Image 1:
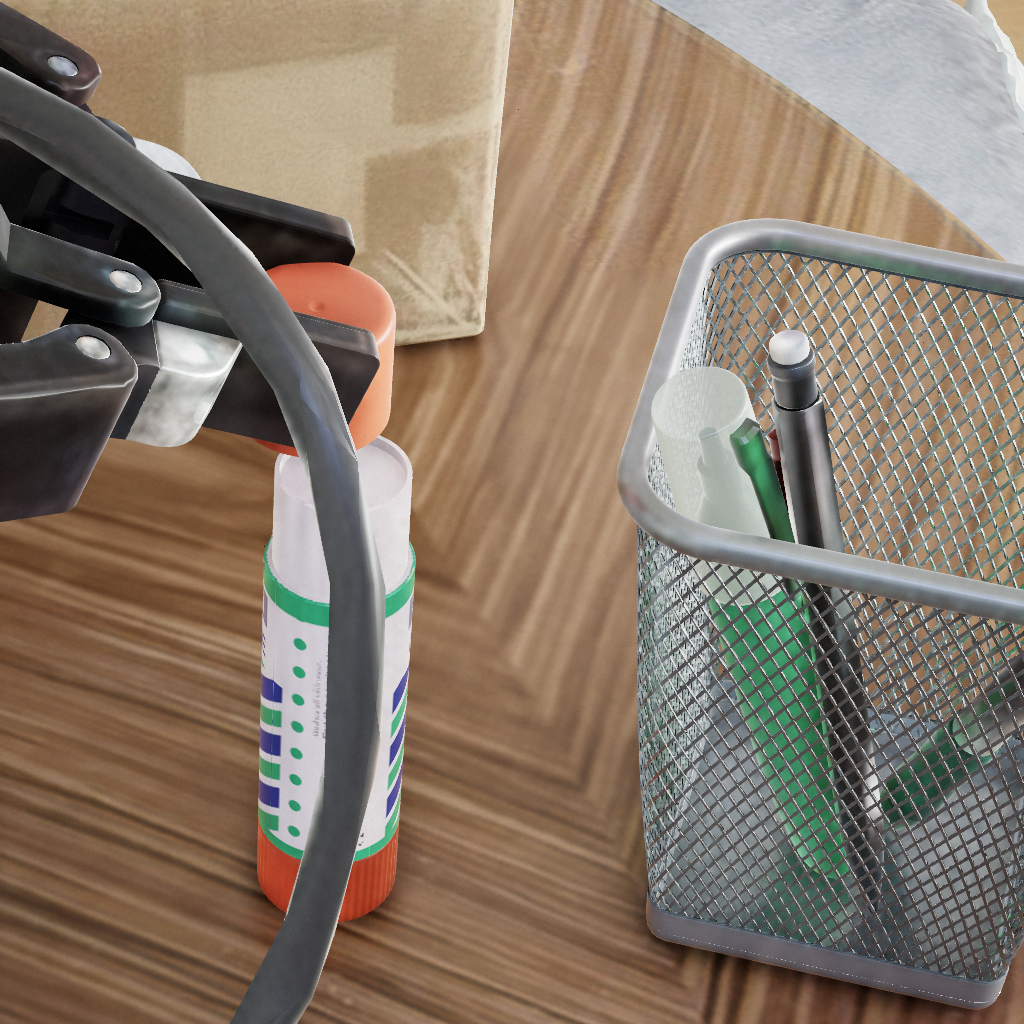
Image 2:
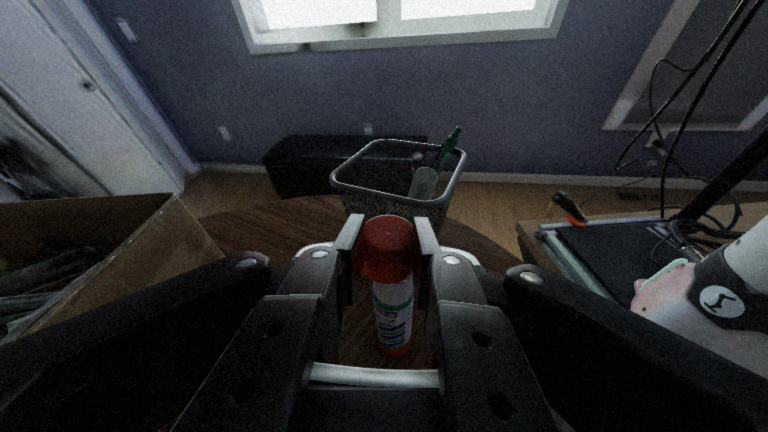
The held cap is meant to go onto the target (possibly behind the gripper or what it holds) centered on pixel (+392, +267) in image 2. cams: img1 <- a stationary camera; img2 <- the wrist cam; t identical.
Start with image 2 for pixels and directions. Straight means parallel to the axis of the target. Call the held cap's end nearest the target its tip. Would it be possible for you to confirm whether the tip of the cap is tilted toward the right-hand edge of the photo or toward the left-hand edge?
It is tilted toward the left-hand edge.
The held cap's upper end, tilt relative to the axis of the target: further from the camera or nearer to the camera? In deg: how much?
0 degrees
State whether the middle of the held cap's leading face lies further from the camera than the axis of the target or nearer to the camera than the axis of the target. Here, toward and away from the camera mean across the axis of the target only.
nearer
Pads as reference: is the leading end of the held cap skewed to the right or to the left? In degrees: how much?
left, 1 degree
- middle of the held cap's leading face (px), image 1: (311, 407)
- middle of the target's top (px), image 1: (343, 470)
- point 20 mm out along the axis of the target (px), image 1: (347, 375)
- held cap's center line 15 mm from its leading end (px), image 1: (315, 337)
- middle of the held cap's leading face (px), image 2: (387, 262)
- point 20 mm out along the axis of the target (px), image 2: (391, 243)
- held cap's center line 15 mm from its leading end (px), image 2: (388, 241)
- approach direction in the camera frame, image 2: [0.04, 0.76, 0.65]
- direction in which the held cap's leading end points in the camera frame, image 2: [-0.02, 0.76, 0.65]
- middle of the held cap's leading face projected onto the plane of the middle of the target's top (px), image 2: (388, 276)
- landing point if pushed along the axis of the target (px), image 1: (309, 464)
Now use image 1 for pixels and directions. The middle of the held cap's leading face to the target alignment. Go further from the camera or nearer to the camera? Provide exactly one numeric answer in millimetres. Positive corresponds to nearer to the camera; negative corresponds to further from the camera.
+1.3
